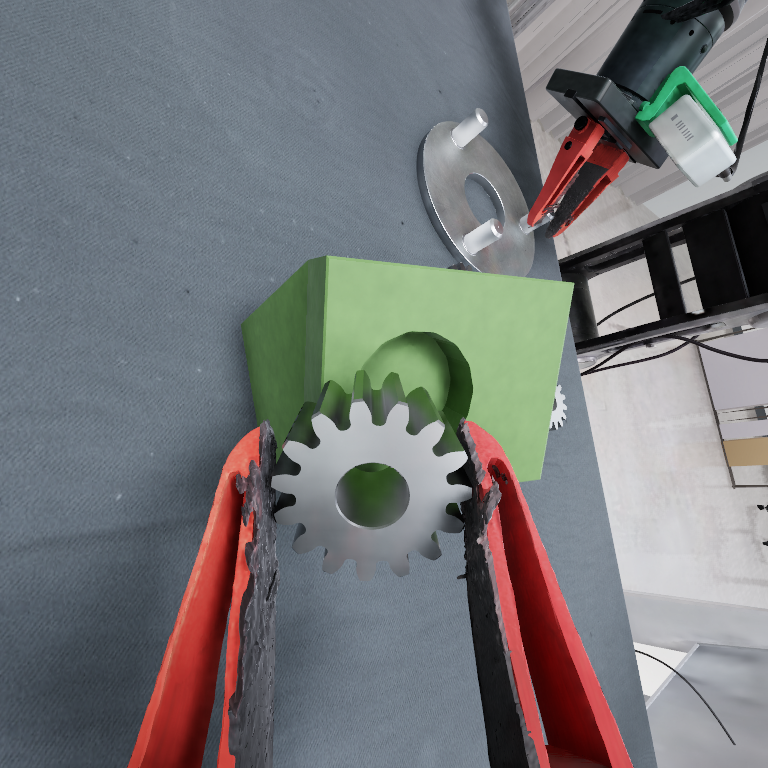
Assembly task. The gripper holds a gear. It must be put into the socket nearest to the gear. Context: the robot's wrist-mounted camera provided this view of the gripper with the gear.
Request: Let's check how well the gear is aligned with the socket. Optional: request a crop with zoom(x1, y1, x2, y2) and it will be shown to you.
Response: zoom(70, 140, 520, 590)
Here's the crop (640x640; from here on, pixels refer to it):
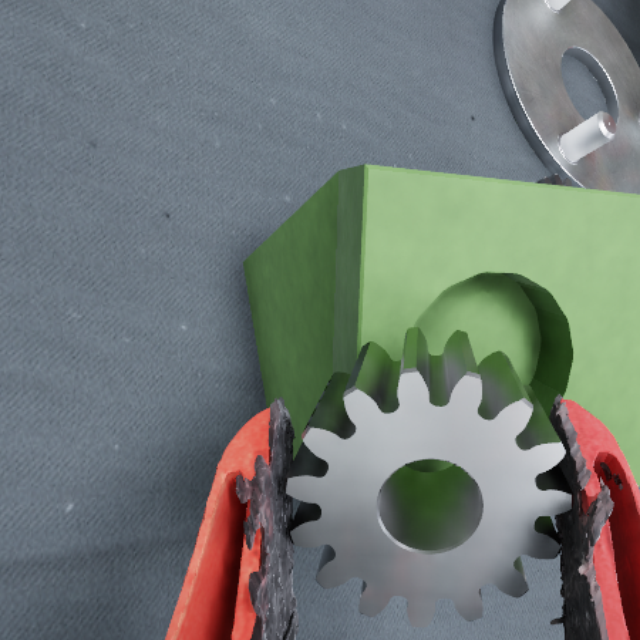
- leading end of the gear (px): (428, 435)
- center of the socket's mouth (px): (492, 367)
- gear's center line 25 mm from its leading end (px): (429, 505)
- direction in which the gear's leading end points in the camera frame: [-0.04, -0.26, 0.96]
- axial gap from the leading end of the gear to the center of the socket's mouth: 18.6 mm
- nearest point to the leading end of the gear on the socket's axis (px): (533, 391)
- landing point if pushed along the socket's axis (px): (399, 404)
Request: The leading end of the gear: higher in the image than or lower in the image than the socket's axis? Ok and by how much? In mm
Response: lower, 5.9 mm
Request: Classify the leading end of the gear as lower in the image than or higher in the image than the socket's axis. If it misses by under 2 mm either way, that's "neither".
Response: lower
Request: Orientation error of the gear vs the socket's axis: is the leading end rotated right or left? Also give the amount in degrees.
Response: right, 19.9°
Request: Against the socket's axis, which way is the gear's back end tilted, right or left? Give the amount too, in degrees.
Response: left, 19.9°
